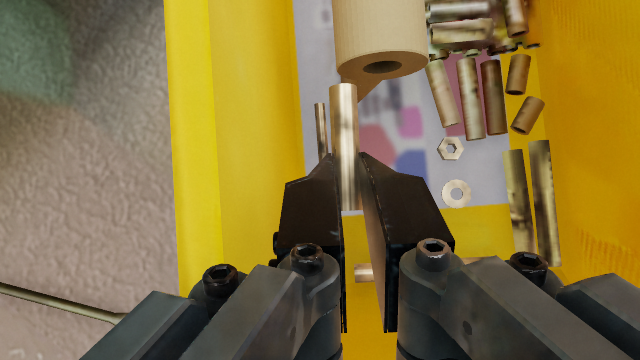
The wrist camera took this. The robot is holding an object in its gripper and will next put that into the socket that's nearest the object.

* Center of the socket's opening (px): (382, 67)
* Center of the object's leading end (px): (342, 87)
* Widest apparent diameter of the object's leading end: 28 px
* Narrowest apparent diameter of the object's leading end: 8 px
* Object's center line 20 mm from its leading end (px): (345, 153)
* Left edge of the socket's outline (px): (362, 69)
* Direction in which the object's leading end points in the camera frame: [-0.04, -1.00, 0.08]
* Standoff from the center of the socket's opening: 10 mm
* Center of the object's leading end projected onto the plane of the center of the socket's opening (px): (340, 54)
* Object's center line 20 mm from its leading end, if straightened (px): (347, 153)
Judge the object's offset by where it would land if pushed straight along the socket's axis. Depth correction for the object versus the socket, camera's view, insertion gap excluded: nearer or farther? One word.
farther
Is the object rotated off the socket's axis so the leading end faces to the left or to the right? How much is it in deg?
Right, 1°
